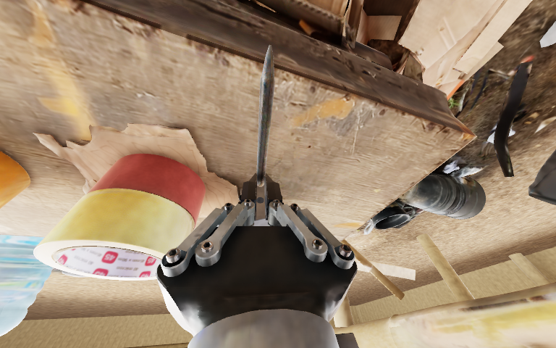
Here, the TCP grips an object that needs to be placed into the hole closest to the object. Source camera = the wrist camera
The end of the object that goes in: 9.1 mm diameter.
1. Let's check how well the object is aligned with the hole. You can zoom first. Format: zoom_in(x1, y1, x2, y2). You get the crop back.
zoom_in(210, 140, 310, 240)
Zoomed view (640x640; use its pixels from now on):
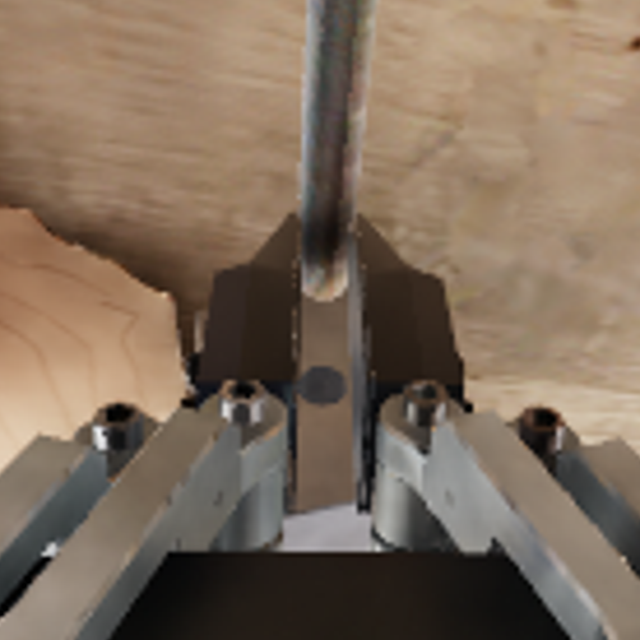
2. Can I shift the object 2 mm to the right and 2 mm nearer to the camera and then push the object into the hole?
Not yet. That move goes the wrong way. Swing the object's rear end 8 deg further from the camera, pivoting on its leading end. Move the object 2 mm to the right and 2 mm further from the camera. Then push it straight in.
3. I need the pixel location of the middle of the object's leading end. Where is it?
(322, 282)
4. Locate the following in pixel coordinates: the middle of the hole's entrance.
(322, 385)
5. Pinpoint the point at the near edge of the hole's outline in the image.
(320, 406)
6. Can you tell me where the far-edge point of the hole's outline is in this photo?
(323, 365)
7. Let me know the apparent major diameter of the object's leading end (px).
50
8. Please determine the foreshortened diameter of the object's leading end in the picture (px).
41
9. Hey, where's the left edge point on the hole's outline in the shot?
(297, 383)
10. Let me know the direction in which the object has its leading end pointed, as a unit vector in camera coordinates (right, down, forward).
[-0.12, 0.61, 0.79]
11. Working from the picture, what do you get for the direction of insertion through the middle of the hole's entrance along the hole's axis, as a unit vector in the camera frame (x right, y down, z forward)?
[-0.13, 0.71, 0.70]
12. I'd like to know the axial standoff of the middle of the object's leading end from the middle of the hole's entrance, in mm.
33
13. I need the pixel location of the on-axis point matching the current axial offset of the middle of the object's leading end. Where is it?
(332, 276)
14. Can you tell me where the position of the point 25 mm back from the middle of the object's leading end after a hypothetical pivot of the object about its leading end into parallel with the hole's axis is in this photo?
(330, 180)
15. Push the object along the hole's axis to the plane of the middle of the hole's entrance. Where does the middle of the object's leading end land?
(313, 392)
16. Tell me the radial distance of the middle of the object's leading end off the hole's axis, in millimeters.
2
